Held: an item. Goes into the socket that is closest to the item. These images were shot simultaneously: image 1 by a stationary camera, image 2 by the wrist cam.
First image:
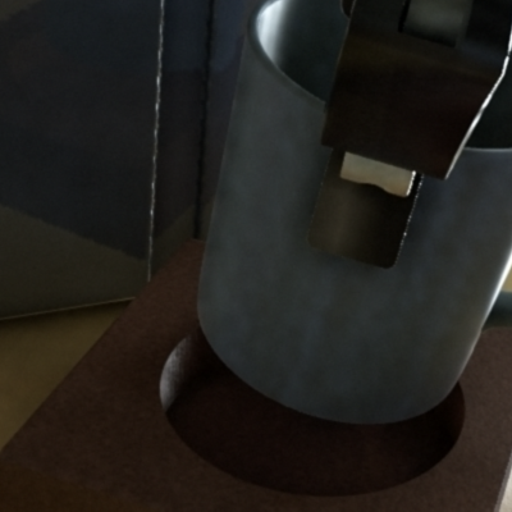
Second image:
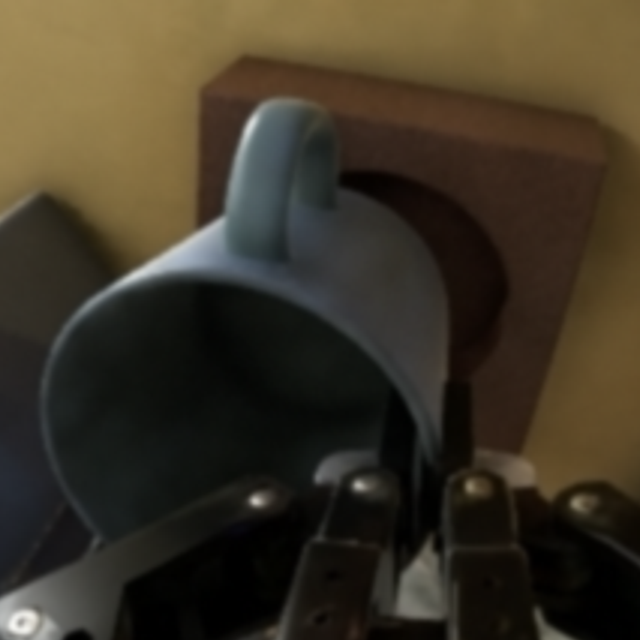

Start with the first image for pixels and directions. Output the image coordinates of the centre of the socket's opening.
[312, 388]
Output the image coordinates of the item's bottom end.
[329, 326]
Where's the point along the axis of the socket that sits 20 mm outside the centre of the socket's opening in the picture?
[318, 328]
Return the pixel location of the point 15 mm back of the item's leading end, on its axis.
[342, 284]
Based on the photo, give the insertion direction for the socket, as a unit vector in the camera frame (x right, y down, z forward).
[-0.07, 0.93, 0.36]
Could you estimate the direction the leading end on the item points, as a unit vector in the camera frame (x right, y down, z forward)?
[-0.23, 0.88, 0.42]
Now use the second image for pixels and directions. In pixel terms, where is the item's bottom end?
[319, 307]
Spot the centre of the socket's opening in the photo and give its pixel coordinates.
[372, 294]
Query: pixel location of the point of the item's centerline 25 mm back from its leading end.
[300, 342]
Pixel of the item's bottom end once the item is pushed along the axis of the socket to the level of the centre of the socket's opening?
[328, 287]
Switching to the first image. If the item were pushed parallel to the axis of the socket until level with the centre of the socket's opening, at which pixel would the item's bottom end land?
[326, 360]
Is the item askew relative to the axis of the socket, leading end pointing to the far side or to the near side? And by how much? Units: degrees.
4 degrees to the far side
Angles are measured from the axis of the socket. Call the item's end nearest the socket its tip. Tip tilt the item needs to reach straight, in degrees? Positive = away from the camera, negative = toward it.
-4°
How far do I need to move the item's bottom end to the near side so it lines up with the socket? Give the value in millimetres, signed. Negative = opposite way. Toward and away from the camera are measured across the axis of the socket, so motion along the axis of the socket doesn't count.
13.9
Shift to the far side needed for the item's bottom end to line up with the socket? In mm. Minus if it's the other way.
-13.9
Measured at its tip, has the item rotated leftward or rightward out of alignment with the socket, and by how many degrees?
Leftward, 10°
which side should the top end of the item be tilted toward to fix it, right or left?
left
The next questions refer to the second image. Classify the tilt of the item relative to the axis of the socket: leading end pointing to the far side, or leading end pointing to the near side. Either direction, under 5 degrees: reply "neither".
Far side
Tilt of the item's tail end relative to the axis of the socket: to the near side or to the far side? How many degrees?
10 degrees to the near side
